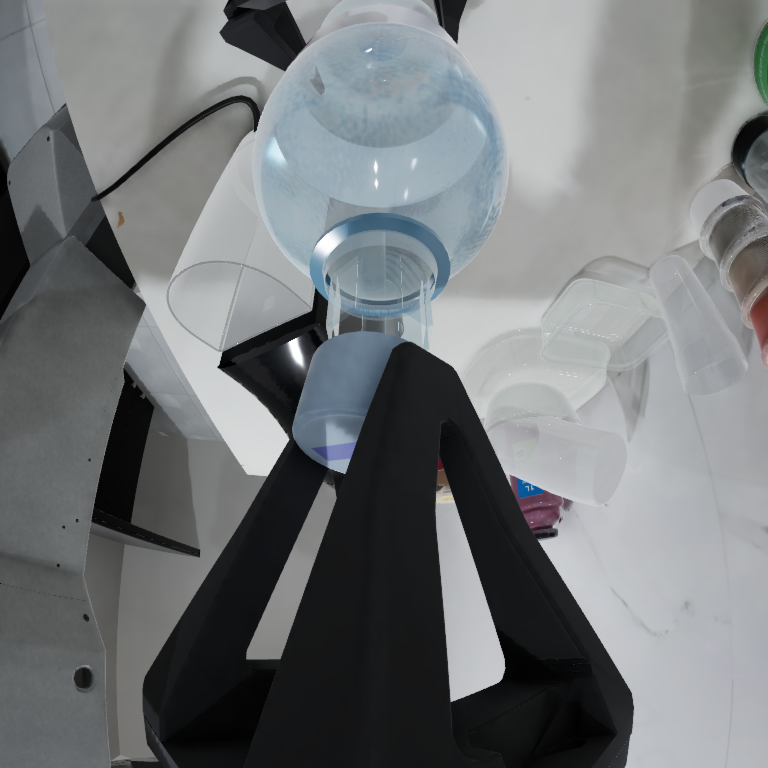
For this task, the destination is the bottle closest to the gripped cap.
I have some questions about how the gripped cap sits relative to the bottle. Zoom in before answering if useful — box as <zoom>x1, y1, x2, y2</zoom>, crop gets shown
<zoom>220, 260, 440, 480</zoom>
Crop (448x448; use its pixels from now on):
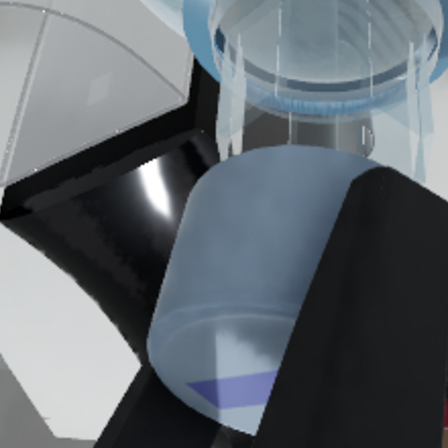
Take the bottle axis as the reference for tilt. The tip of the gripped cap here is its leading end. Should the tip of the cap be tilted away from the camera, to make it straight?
No
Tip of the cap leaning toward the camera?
No
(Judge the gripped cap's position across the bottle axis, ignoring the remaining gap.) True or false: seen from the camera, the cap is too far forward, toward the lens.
False
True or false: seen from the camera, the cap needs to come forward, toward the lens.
True
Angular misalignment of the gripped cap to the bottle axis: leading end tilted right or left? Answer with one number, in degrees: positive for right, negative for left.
9
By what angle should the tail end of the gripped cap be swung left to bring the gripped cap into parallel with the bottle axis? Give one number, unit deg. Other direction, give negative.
-9
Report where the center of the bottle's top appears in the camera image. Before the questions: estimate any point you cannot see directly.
[324, 158]
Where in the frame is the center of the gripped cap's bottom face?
[318, 242]
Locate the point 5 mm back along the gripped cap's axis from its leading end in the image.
[310, 281]
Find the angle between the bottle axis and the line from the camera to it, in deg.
54°
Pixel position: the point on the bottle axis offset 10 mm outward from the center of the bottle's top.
[324, 245]
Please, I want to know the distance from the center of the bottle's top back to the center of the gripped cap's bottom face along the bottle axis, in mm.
6 mm
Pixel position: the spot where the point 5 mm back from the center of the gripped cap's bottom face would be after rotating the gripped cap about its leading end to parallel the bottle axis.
[317, 285]
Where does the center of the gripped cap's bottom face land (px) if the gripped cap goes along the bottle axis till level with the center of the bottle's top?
[318, 196]
